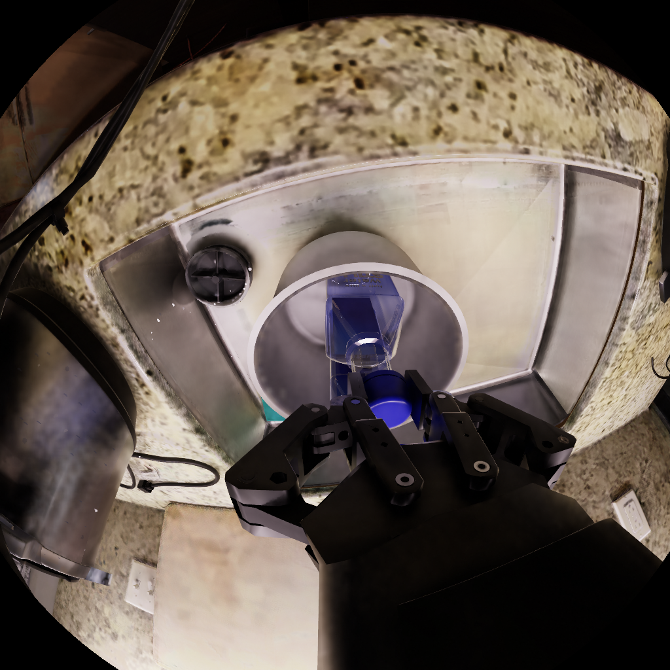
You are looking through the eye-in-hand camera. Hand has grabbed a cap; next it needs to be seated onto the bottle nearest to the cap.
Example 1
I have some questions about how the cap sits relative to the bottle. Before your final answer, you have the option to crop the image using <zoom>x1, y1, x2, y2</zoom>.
<zoom>330, 330, 440, 440</zoom>
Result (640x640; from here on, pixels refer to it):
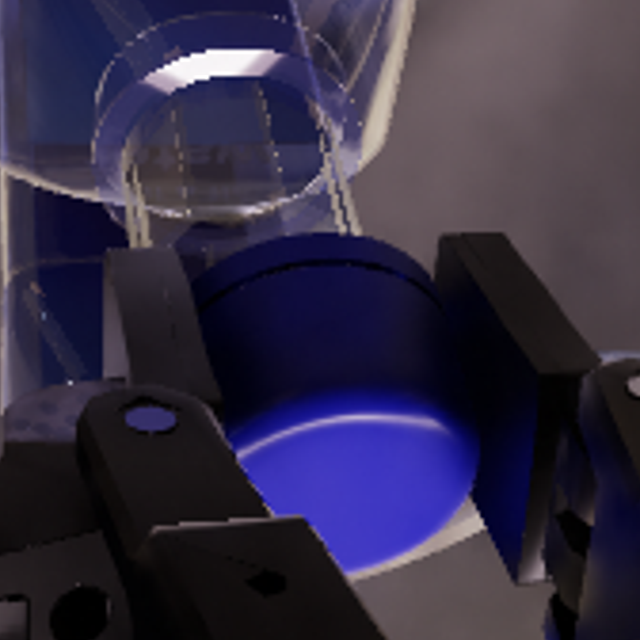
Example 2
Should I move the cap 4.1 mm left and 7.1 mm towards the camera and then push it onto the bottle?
Yes. It's already straight, so go ahead.
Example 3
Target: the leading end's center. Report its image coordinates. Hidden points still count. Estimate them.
[302, 340]
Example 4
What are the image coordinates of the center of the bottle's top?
[252, 284]
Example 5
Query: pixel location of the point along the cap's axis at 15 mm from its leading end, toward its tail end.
[324, 444]
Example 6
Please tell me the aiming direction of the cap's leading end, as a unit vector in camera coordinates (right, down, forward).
[-0.03, -0.56, 0.83]
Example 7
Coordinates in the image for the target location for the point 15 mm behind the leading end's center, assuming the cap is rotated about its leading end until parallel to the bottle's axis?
[323, 445]
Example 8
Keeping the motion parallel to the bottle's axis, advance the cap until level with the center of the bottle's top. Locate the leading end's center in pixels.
[298, 321]
